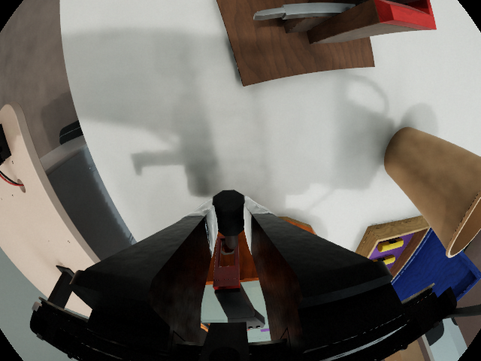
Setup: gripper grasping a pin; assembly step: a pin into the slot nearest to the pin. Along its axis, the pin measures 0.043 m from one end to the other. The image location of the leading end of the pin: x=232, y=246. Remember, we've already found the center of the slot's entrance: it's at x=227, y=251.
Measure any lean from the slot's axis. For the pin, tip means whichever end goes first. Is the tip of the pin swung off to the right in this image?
No.

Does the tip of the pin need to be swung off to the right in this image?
Yes.

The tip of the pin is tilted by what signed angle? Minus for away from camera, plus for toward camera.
-9°

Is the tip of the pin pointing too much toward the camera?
No

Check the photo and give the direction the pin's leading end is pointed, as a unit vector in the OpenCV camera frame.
[0.02, 0.81, 0.59]

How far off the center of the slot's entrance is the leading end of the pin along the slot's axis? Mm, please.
4.0 mm

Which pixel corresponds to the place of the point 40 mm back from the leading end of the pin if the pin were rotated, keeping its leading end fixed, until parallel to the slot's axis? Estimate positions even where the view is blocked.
x=217, y=198

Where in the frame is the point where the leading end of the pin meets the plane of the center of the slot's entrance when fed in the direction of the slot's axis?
x=233, y=249
